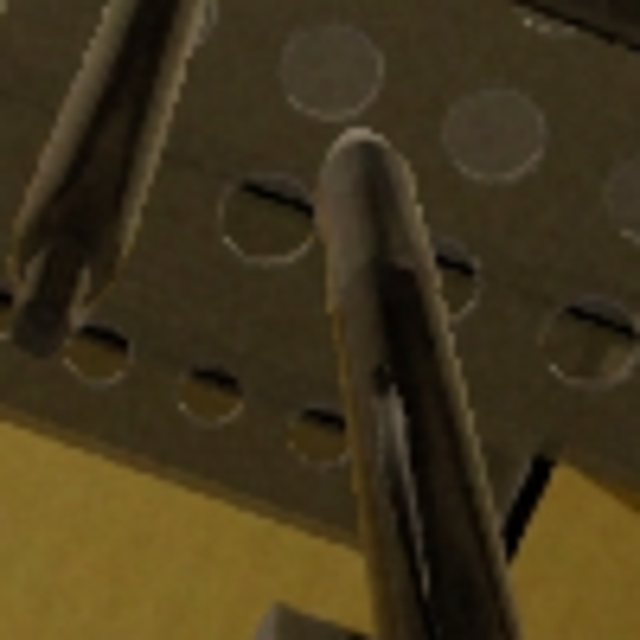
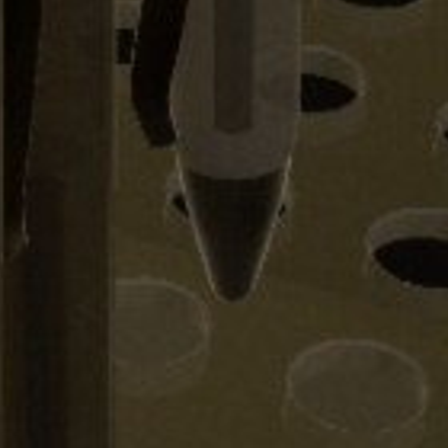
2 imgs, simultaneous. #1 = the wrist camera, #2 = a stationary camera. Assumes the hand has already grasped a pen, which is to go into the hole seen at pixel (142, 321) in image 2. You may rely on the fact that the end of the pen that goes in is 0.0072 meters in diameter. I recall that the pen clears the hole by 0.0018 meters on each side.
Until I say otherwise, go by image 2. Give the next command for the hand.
Swing the pen's back end 3° right, pivoting on its leading end. Move the pen 8 mm left and 3 mm toward the camera. Then slide it straight in.
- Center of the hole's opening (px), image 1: [331, 74]
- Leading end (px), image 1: [356, 140]
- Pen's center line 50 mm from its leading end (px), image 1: [386, 299]
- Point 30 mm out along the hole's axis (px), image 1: [334, 169]
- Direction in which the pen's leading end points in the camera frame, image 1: [-0.08, -0.11, 0.99]
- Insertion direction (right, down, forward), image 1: [-0.05, -0.16, 0.99]
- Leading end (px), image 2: [232, 294]
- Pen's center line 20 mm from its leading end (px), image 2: [233, 94]
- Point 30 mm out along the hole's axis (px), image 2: [153, 19]
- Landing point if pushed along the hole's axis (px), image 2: [232, 302]
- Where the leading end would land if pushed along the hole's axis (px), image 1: [356, 138]

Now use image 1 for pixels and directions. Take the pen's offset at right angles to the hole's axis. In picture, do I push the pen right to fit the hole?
No

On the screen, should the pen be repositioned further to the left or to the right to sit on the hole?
It should be repositioned further to the left.

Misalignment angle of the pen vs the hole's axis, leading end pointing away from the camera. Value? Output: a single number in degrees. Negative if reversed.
3
